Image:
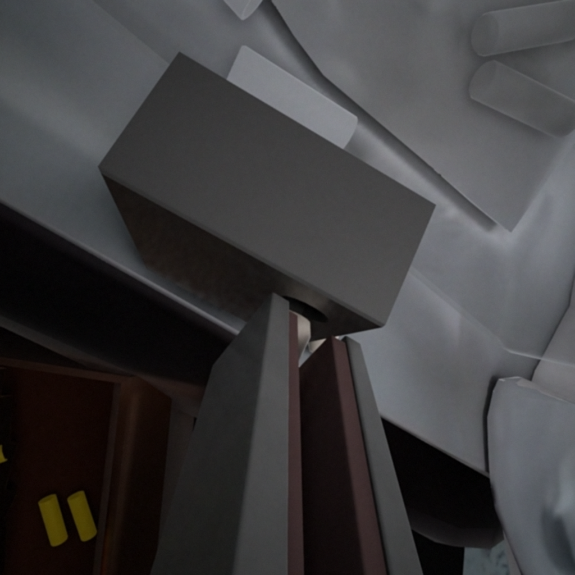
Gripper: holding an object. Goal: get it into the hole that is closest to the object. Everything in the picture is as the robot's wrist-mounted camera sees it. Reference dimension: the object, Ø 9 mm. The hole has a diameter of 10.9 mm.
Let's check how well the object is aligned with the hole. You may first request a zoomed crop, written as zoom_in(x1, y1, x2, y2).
zoom_in(240, 250, 350, 360)
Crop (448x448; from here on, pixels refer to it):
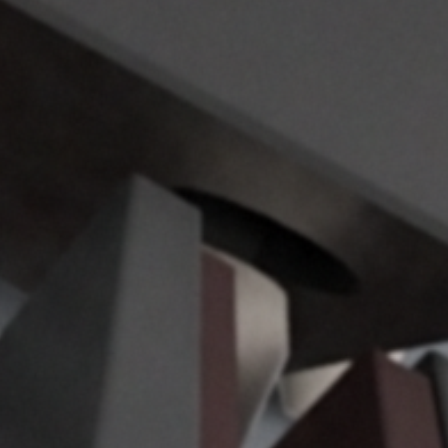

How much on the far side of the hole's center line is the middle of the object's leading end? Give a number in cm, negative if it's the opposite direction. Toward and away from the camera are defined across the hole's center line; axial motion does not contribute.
0.15

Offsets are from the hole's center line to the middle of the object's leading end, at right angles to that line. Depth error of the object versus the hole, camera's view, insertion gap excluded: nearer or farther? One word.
farther

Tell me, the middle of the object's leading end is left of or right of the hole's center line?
left

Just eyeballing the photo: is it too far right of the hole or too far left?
It's too far left.
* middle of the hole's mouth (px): (259, 242)
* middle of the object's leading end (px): (227, 261)
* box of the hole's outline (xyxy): [159, 185, 362, 296]
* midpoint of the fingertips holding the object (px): (183, 444)
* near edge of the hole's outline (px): (272, 217)
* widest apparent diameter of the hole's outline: 225 px
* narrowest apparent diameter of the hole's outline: 52 px
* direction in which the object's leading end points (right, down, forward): [0.43, -0.86, 0.27]
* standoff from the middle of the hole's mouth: 0.12 cm
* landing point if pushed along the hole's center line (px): (238, 240)
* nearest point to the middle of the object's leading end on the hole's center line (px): (248, 264)
